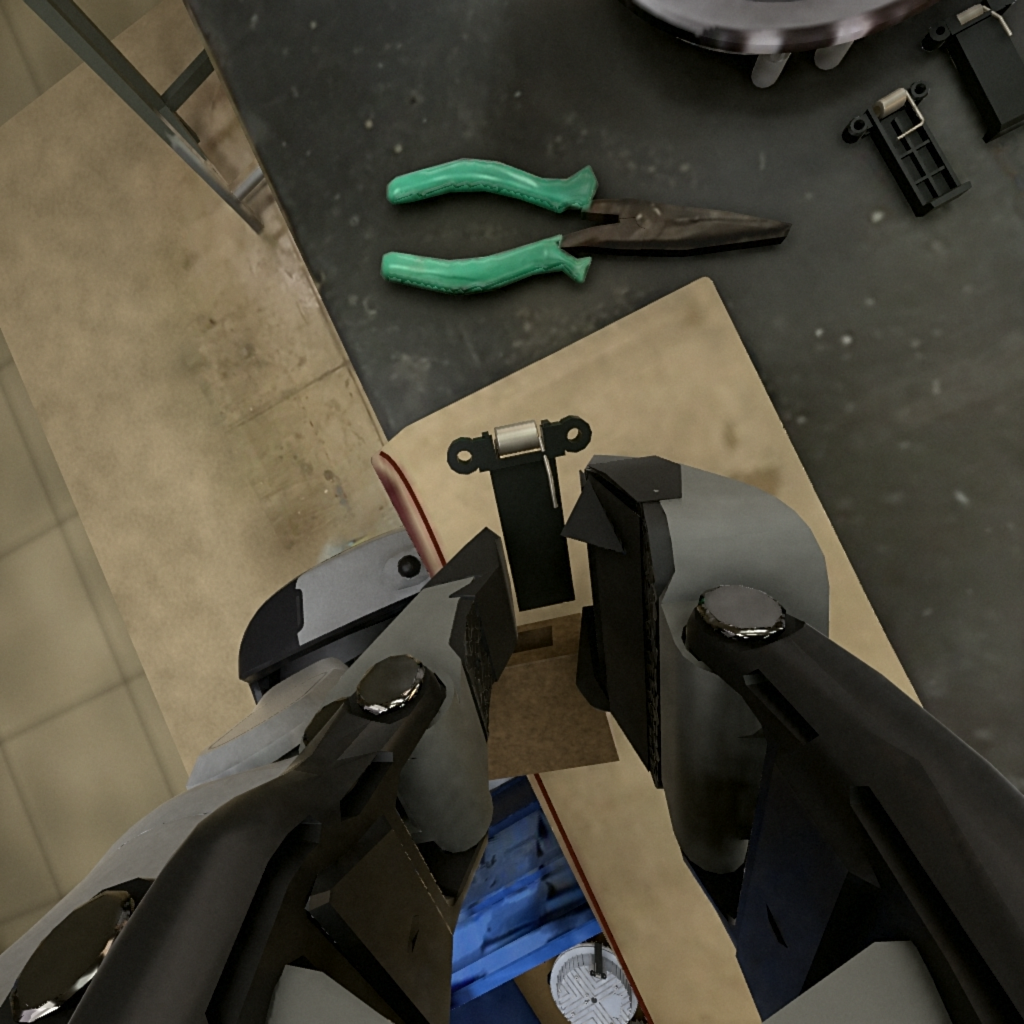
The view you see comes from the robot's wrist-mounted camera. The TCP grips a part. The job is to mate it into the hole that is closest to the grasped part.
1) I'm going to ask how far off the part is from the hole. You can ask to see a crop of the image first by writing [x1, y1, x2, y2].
[370, 370, 760, 760]
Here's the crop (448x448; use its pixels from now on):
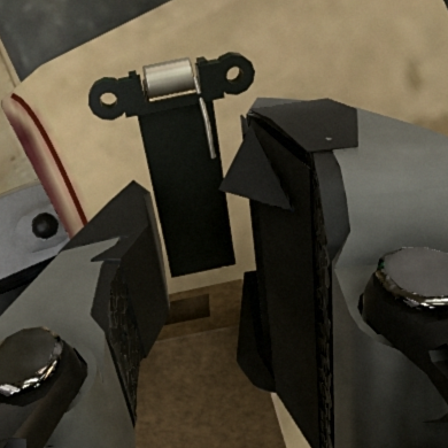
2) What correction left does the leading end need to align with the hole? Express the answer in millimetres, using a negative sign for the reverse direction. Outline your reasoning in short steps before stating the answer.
Leading end at (202, 267), hole at (177, 311)
Gap along the axis ≈ 15.2 mm
Pushed straight in, it lands at (218, 318)
Its miss has a component of 36.3 px right
Scale that way ≈ 3.97 px/mm
Offset = 36.3 / 3.97 = 9.1 mm
Answer: +9.1
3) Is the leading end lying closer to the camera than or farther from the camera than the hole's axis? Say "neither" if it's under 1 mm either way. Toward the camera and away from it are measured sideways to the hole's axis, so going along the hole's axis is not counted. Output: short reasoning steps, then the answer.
Leading end at (202, 267), hole at (177, 311)
Gap along the axis ≈ 15.2 mm
Pushed straight in, it lands at (218, 318)
Its miss has a component of 19.8 px closer to the camera
Scale that way ≈ 2.59 px/mm
Offset = 19.8 / 2.59 = 7.6 mm
Answer: closer
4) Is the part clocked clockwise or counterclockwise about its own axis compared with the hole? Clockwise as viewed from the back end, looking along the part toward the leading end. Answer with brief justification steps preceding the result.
Across its leading end, its midline runs from (170, 273) to (233, 260)
Matched to the hole, that would run from (170, 270) to (233, 263)
So it's rolled about 8° counterclockwise
Answer: counterclockwise
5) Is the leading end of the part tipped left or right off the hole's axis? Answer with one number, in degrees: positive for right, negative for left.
-6
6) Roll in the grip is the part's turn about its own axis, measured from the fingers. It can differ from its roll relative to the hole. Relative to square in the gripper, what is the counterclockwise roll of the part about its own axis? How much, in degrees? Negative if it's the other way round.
+7
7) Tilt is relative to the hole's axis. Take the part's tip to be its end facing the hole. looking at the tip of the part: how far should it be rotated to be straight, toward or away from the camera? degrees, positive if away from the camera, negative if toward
-5°
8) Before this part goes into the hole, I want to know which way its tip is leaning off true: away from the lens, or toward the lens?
Away from the lens
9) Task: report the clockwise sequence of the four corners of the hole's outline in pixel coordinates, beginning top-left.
(147, 306), (208, 293), (210, 316), (144, 329)
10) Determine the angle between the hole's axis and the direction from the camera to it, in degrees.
53
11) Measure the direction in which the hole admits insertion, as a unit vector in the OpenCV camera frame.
[0.29, 0.90, 0.33]
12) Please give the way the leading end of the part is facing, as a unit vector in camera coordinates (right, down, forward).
[0.18, 0.89, 0.41]
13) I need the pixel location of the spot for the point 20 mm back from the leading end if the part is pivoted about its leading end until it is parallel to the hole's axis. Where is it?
(178, 192)
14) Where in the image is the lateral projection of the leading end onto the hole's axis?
(160, 263)
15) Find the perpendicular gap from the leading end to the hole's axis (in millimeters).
11.9
